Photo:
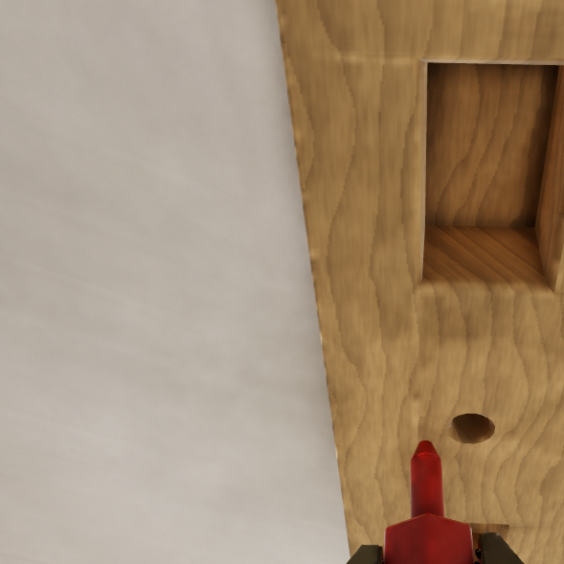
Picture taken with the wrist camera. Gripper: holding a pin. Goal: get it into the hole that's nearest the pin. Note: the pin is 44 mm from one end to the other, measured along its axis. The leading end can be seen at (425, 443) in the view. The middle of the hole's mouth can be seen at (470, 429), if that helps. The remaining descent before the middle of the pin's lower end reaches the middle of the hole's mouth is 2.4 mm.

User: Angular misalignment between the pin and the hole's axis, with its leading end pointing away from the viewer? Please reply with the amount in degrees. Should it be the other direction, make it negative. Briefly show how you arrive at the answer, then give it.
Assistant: Leading end at (425, 443)
20 mm back along its center line: (427, 526)
If it were straight, that would be at (422, 526)
The difference has a component of 0.4 px away from the viewer
At about 2.6 px/mm, that's 0.4 / 2.6 = 0.2 mm
Its back end leans asin(0.2 / 20) = 1° that way, so its leading end points toward the viewer
=> -1
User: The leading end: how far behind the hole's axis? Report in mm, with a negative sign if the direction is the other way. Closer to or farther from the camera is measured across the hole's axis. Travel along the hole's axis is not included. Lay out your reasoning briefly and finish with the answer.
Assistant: Leading end at (425, 443), hole at (470, 429)
Gap along the axis ≈ 2.4 mm
Pushed straight in, it lands at (425, 435)
Its miss has a component of 6.5 px away from the viewer
Scale that way ≈ 2.71 px/mm
Offset = 6.5 / 2.71 = 2.4 mm
=> 2.4
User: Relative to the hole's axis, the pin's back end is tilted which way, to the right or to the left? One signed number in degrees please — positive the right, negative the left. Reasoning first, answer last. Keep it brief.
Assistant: Leading end at (425, 443)
20 mm back along its center line: (427, 526)
If it were straight, that would be at (422, 526)
The difference has a component of 5.5 px to the right
At about 4.93 px/mm, that's 5.5 / 4.93 = 1.1 mm
Its back end leans asin(1.1 / 20) = 3° that way, so its leading end points to the left
=> 3
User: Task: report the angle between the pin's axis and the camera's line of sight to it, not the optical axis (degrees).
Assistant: 54°
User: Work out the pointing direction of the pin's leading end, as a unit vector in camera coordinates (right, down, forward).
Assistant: [-0.02, -0.63, 0.77]
